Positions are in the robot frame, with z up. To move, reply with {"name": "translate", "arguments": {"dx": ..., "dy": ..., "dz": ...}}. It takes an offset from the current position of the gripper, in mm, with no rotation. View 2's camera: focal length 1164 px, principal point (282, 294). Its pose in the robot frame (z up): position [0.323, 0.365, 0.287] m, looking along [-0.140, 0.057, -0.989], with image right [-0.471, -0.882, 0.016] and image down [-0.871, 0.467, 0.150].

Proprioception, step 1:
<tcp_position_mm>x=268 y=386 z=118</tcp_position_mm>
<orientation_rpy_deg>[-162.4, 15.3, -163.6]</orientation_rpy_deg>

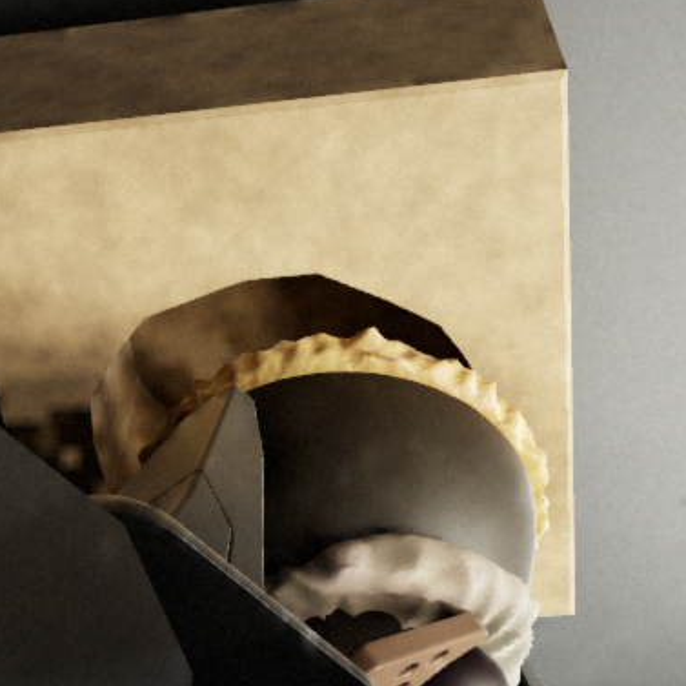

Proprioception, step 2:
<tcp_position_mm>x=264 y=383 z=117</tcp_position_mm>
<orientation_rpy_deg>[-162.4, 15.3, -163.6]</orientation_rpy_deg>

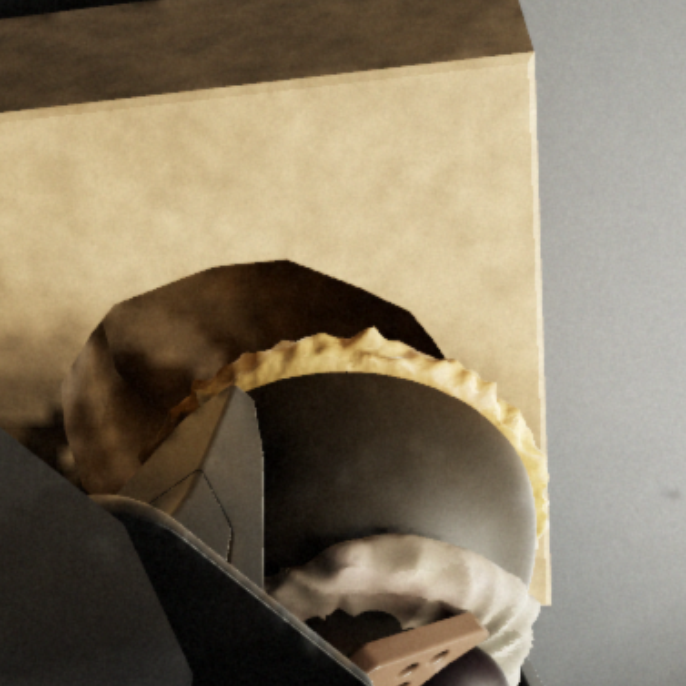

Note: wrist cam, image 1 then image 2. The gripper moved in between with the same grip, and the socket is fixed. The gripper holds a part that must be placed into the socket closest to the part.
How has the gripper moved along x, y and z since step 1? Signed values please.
x=-4 y=-3 z=-1
